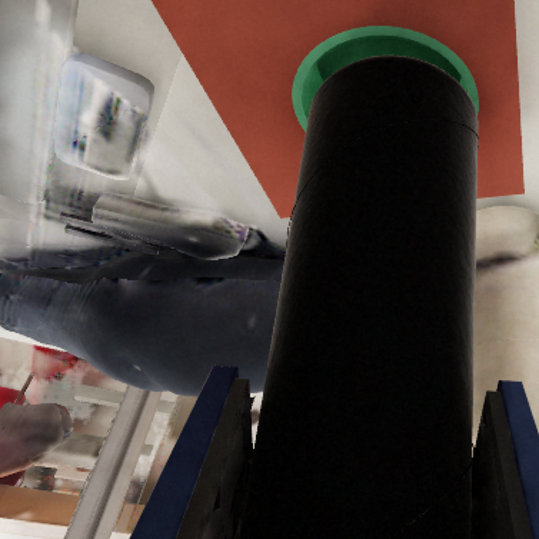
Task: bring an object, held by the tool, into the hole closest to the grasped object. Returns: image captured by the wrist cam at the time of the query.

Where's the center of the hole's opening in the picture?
(386, 108)
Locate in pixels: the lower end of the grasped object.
(394, 117)
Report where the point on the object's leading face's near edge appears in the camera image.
(400, 52)
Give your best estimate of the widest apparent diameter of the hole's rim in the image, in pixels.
168 px
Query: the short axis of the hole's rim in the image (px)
129 px
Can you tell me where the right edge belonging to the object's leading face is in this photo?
(471, 124)
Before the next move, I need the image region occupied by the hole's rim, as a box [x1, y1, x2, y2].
[302, 35, 469, 165]
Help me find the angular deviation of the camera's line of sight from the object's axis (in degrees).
42°
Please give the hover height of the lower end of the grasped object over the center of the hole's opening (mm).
3 mm
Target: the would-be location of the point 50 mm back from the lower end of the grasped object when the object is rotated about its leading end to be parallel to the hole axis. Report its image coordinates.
(382, 275)
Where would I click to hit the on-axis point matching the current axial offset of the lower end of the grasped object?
(385, 114)
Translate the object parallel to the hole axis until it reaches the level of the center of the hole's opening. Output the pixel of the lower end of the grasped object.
(395, 110)
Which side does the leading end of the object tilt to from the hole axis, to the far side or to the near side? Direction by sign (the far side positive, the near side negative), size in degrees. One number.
-1
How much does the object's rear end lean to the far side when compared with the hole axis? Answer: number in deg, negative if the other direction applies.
1
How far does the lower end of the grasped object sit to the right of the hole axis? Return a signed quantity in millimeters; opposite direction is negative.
3
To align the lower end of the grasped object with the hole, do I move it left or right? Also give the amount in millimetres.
left, 3 mm
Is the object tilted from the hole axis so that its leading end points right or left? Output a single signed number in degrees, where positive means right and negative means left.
1
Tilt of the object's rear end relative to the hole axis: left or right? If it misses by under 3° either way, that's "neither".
neither
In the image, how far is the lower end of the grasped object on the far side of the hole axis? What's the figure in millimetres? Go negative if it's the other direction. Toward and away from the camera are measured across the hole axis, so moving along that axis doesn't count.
1
